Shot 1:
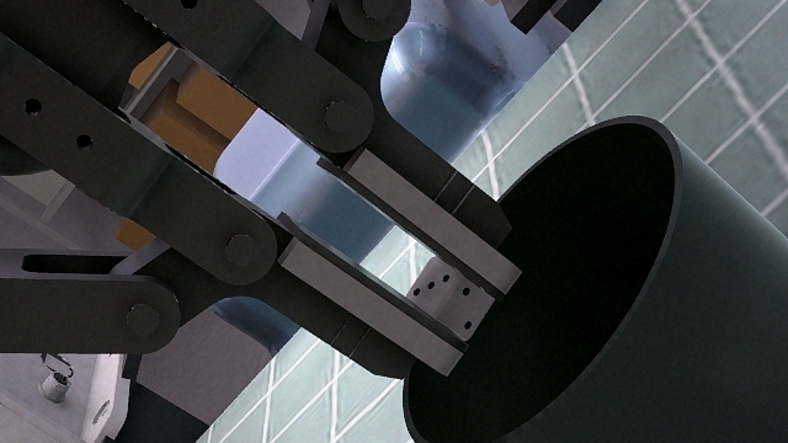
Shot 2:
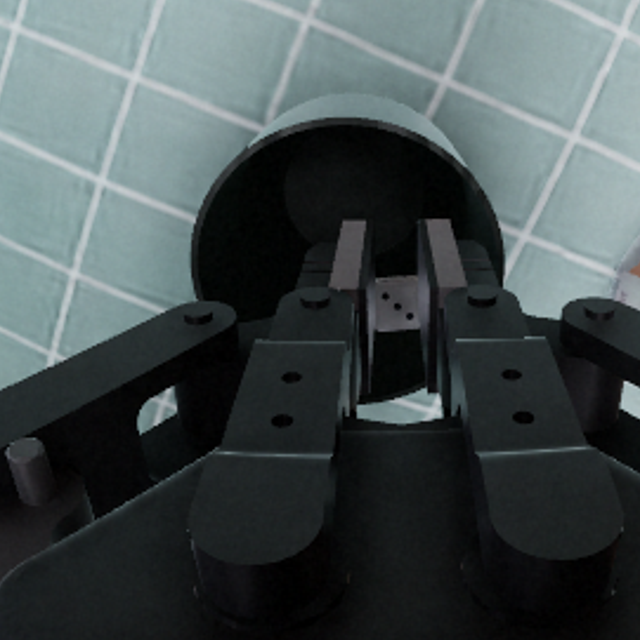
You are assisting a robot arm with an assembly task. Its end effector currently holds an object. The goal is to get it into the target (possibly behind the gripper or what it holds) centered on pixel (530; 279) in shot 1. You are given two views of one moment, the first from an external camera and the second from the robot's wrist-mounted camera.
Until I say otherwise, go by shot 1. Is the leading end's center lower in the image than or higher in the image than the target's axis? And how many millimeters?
11.9 mm lower
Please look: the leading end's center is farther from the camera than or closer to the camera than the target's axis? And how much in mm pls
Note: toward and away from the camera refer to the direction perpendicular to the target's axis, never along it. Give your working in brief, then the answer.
Shot 1: leading end at x=467, y=311, target at x=530, y=279
Shot 2: leading end at x=396, y=299, target at x=346, y=273
Let g be the gap along the axis, d the offset away from shot 1's camera, and s the offset downward in shot 1
s ≈ 11.9 mm
In shot 1 it looks 6.2 mm out along the axis: 0.9 g + 0.44 d - 0.01 s = 6.2
In shot 2 it looks 5.1 mm out along the axis: 0.4 g + 0.91 d - 0.09 s = 5.1
Solving: g = 4.7 mm, d = 4.7 mm
Answer: 4.7 mm farther
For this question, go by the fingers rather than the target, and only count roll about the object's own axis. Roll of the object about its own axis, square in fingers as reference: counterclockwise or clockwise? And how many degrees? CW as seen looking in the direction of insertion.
4 degrees counterclockwise
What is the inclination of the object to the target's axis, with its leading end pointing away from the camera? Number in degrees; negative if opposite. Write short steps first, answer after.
If it were straight, the object would be seen about 66° from end-on
It's seen about 48° from end-on
Its rear end leans 66 - 48 = 18° closer to the camera, so its leading end points farther from the camera
Answer: 18
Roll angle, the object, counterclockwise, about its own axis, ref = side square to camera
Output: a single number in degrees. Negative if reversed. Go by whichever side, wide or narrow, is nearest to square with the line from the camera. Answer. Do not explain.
3
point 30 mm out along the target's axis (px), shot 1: x=410, y=192
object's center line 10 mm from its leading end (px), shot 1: x=435, y=288
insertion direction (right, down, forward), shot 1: [0.77, 0.55, 0.33]
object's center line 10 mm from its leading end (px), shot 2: x=397, y=305
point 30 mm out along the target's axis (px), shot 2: x=341, y=332
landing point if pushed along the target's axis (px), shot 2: x=396, y=291
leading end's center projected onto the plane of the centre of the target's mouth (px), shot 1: x=486, y=323
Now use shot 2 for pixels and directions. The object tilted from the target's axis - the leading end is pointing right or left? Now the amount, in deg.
1 degree right
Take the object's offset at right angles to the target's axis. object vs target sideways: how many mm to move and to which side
12.0 mm, left
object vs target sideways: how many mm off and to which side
12.0 mm, right
